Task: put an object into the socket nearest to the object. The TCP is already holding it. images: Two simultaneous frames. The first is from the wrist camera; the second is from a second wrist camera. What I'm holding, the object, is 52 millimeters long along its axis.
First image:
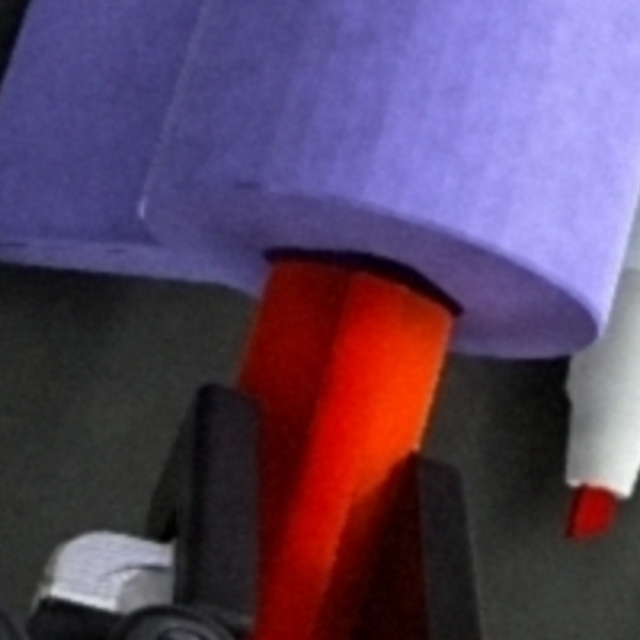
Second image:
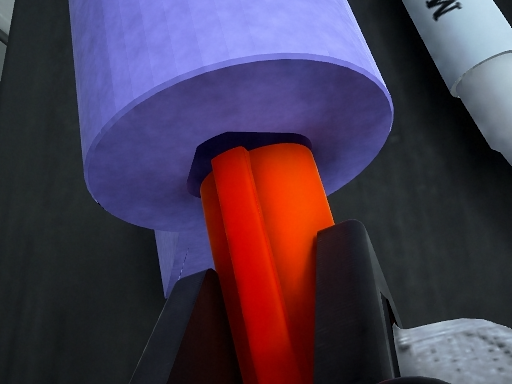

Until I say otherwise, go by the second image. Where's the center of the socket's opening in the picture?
[245, 166]
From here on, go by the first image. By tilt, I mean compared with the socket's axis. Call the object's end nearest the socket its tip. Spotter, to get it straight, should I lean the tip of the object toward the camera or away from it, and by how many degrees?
Toward the camera, 2°
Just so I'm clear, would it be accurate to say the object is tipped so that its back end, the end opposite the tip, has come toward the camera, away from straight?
Yes
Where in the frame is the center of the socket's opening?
[363, 281]
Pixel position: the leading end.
[363, 290]
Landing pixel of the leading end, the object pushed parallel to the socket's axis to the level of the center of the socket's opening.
[364, 285]
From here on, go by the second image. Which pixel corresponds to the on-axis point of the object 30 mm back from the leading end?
[292, 332]
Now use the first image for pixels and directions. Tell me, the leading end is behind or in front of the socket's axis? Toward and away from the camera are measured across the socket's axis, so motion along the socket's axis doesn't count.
behind
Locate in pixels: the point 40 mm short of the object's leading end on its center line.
[270, 616]
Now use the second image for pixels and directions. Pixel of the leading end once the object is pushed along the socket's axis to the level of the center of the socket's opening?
[252, 169]
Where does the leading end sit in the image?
[252, 172]
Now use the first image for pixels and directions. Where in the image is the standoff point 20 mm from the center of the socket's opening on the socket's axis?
[318, 442]
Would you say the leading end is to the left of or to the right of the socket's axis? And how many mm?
right, 0.2 mm
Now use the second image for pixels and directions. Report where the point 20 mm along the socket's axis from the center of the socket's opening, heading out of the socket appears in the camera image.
[272, 268]
